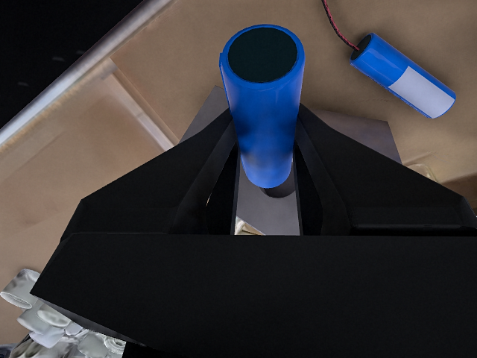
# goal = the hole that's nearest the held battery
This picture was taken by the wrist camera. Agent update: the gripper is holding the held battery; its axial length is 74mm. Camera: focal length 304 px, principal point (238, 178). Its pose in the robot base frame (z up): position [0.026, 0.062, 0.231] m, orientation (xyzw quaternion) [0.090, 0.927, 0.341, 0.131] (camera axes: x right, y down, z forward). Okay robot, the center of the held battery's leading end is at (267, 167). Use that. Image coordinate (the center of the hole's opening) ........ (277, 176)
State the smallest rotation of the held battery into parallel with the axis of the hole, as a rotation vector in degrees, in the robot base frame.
[-6, 7, 10]
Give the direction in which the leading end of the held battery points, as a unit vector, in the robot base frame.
[0.21, 0.86, -0.46]
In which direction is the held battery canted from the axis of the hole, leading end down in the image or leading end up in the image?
Down
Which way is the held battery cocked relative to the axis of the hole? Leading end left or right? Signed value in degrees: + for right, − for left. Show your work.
Leading end at (267, 167)
50 mm back along its center line: (263, 107)
If it were straight, that would be at (232, 125)
The difference has a component of 30.4 px right
At about 2.93 px/mm, that's 30.4 / 2.93 = 10.4 mm
Its tail end leans asin(10.4 / 50) = 12° that way, so its leading end points left
=> -12
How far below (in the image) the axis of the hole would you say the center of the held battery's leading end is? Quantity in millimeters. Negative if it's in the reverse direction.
4.8
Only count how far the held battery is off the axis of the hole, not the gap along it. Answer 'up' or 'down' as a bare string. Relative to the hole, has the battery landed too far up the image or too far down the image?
down
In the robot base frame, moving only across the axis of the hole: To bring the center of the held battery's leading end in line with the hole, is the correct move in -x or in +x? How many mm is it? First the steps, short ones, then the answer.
Move right ≈ -1.0 mm, along [-1.00, 0.00, 0.00]
Move down in the image ≈ -4.8 mm, along [-0.01, 0.57, 0.82]
x: -1.0 × -1.0 + -4.8 × -0.01 = 1.0 mm
=> 1.0 mm +x
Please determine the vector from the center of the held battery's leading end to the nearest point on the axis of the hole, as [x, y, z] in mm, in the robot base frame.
[1.0, -2.7, -4.0]
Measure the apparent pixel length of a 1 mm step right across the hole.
1.7
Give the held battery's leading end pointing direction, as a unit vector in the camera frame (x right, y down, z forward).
[0.11, 0.36, 0.93]
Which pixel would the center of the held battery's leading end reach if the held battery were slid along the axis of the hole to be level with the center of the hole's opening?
(279, 183)
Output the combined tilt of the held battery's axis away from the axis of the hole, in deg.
13
